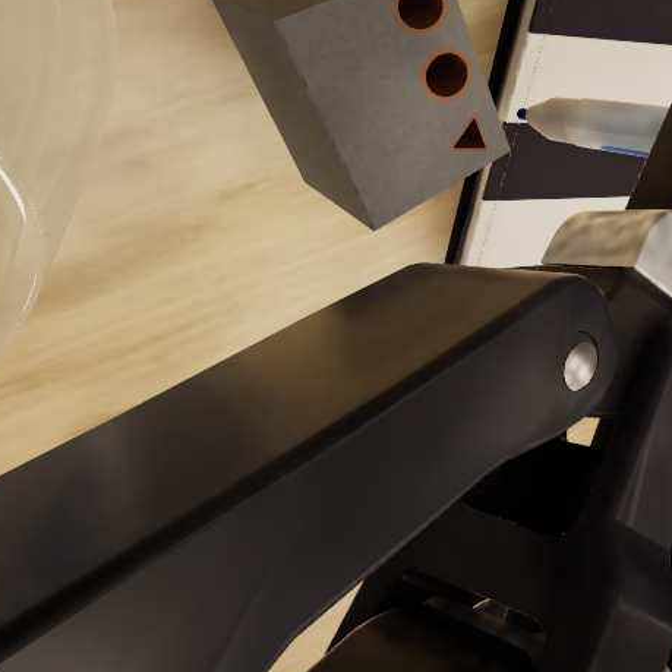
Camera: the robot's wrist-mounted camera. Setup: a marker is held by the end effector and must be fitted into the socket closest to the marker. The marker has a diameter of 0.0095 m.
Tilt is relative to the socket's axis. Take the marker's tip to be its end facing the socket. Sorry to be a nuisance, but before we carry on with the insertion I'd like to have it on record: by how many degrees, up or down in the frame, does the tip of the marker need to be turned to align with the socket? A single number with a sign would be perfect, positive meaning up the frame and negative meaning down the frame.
+8°
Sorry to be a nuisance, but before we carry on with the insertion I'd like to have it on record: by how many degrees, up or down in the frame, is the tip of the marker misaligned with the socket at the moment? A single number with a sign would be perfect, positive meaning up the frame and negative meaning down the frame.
-8°
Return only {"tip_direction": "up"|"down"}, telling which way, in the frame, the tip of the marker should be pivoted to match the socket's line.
{"tip_direction": "up"}
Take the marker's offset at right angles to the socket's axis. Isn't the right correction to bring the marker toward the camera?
Yes
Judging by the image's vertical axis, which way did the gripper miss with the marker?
Down
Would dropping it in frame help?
No
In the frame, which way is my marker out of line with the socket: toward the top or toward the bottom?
bottom
